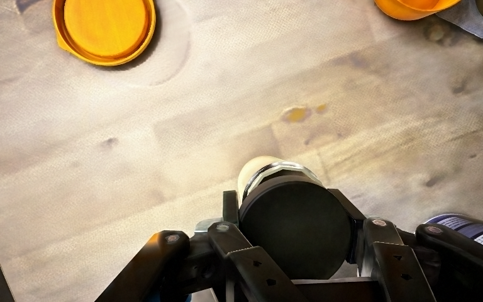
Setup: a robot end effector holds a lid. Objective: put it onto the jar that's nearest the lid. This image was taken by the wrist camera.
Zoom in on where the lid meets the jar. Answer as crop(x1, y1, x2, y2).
crop(190, 122, 370, 302)
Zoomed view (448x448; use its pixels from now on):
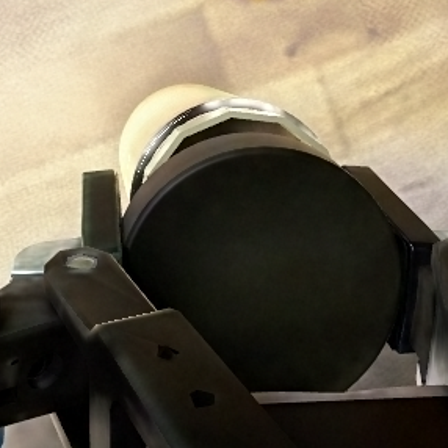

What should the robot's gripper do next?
Tilt the lid's rear end 5 degrees toward the top of the picture, pivoting on its leading end. Shift the lid 3 mm to the right and 5 mm toward the top of the picture. Then slide it straight on.
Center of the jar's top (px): x=244, y=214
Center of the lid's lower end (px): x=246, y=262
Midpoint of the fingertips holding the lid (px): x=220, y=206
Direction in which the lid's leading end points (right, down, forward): [-0.05, -0.13, 0.99]
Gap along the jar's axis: 18 mm
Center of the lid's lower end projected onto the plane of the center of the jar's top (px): x=229, y=237
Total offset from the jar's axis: 6 mm
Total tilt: 5 degrees
